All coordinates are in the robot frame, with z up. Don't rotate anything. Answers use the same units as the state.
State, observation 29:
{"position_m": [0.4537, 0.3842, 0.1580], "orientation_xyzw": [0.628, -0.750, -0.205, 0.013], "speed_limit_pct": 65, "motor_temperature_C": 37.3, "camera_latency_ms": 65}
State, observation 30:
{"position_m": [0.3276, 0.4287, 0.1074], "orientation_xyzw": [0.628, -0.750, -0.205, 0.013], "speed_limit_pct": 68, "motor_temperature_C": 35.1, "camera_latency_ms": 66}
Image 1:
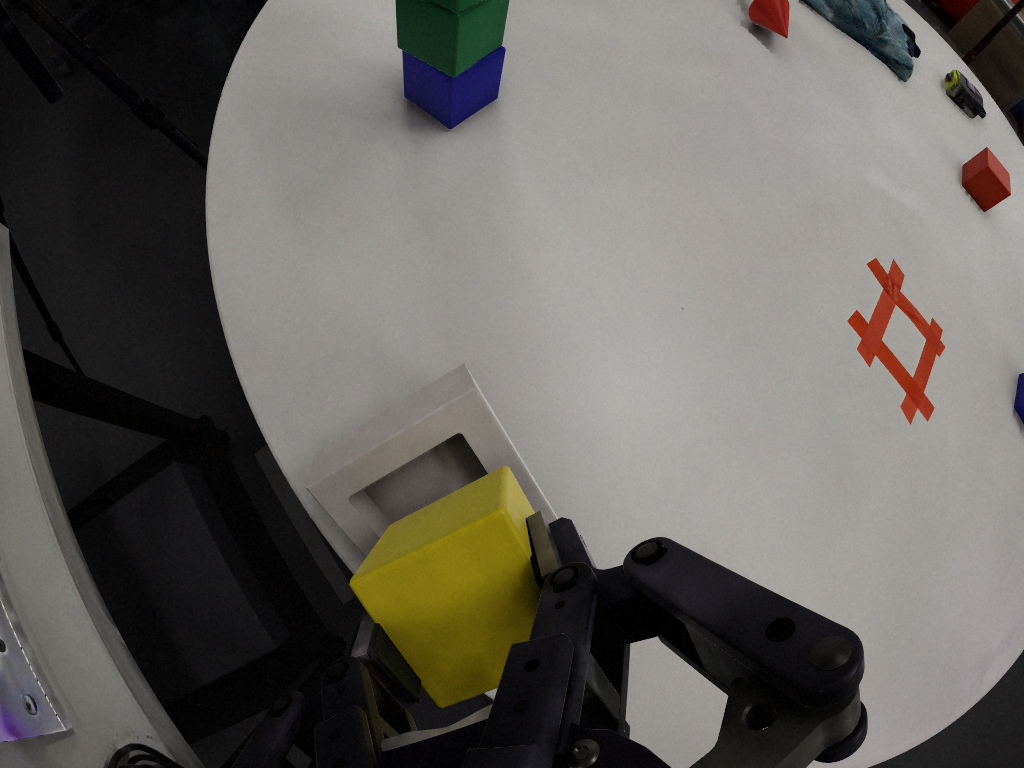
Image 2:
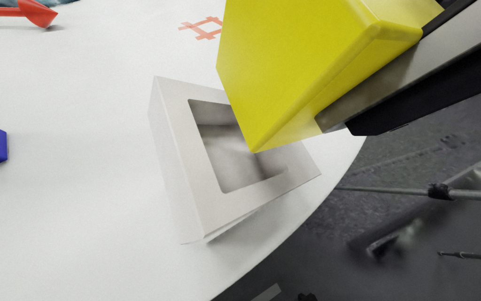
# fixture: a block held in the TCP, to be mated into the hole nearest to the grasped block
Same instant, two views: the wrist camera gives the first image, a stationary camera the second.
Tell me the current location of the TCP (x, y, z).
[0.3276, 0.4287, 0.1074]
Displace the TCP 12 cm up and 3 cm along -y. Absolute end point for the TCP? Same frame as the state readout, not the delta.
[0.3276, 0.3987, 0.2274]
